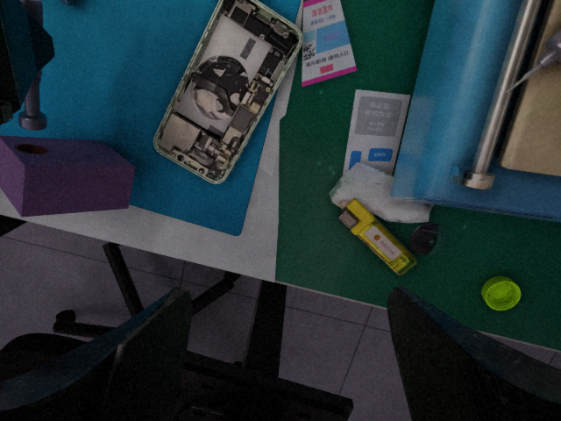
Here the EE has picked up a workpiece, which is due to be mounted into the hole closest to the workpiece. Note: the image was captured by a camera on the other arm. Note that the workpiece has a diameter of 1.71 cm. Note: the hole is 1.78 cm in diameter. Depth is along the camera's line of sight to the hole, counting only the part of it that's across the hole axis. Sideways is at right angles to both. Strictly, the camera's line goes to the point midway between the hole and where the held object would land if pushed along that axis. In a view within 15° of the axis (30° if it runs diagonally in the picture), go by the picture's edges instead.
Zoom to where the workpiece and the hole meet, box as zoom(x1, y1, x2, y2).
zoom(0, 80, 110, 190)
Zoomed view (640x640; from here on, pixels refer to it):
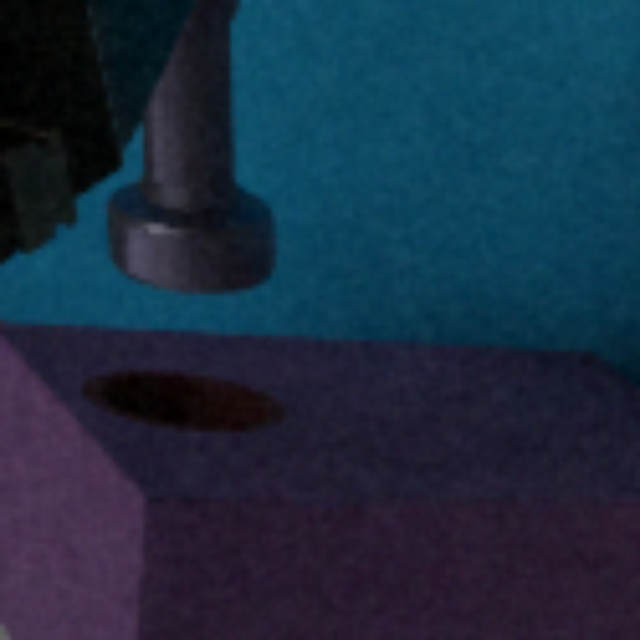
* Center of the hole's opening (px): (185, 401)
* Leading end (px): (194, 267)
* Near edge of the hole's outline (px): (183, 424)
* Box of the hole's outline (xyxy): [100, 376, 267, 426]
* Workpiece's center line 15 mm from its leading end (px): (188, 150)
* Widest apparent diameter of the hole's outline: 168 px
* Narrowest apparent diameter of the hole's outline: 46 px
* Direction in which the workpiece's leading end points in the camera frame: [-0.26, 0.83, 0.49]
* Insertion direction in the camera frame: [-0.28, 0.89, 0.35]

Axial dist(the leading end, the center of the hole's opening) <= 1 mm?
No
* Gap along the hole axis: 17.4 mm
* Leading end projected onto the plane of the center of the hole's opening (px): (184, 401)
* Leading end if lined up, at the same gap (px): (195, 267)

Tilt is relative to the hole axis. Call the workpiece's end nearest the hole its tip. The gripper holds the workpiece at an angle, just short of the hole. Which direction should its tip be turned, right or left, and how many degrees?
Left, 5 degrees

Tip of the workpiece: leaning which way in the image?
Right

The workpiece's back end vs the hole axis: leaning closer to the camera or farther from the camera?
Closer
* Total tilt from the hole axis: 9°
